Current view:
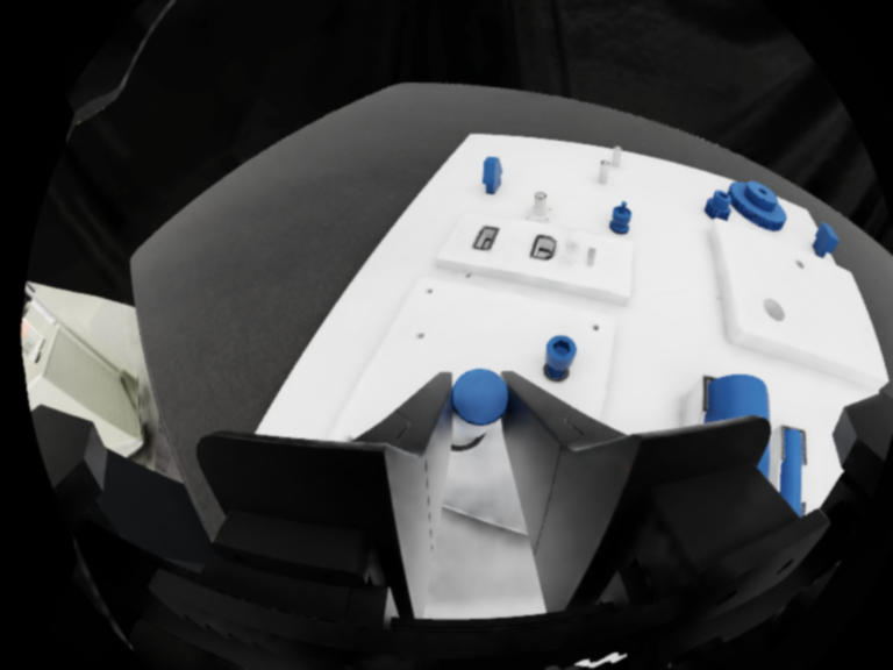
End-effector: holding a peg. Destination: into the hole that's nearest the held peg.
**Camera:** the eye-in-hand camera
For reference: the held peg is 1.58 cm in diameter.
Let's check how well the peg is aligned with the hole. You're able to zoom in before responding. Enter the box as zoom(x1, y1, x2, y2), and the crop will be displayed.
zoom(360, 300, 550, 490)
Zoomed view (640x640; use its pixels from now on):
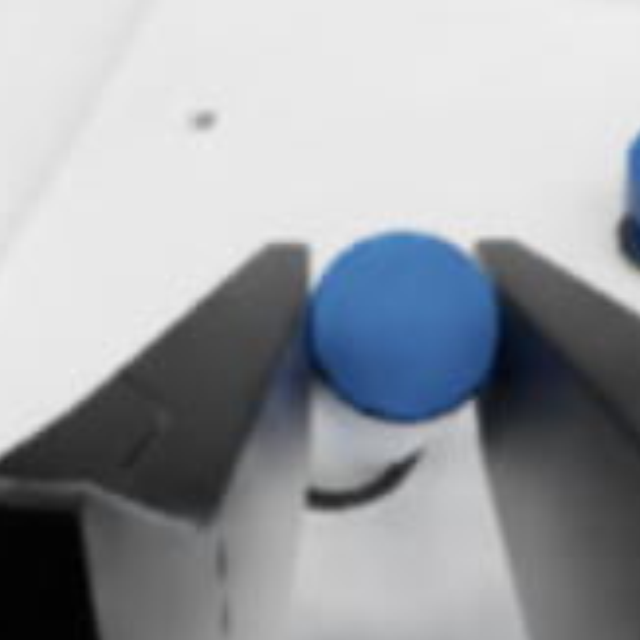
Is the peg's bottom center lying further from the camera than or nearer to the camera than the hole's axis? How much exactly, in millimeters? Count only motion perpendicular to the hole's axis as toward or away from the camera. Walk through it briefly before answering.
Bottom at [374, 401], hole at [337, 428]
Gap along the axis ≈ 4.9 mm
Pushed straight in, it lands at [377, 415]
Its miss has a component of 0.5 px further from the camera
Scale that way ≈ 7.42 px/mm
Offset = 0.5 / 7.42 = 0.1 mm
So: Further, 0.1 mm
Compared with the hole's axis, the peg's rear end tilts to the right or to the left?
Right
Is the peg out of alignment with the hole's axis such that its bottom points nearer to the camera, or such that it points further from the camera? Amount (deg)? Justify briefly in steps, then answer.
Bottom at [374, 401]
30 mm back along its center line: [390, 362]
If it were straight, that would be at [347, 290]
The difference has a component of 76.4 px nearer to the camera
At about 9.25 px/mm, that's 76.4 / 9.25 = 8.3 mm
Its rear end leans asin(8.3 / 30) = 16° that way, so its bottom points further from the camera
So: Further, 16°
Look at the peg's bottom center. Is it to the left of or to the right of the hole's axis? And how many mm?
Right, 5.2 mm
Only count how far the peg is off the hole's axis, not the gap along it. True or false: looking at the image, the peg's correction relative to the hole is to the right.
False
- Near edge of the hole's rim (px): [355, 490]
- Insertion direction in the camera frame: [0.15, 0.58, 0.80]
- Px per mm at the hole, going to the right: 8.1
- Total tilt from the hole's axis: 16°
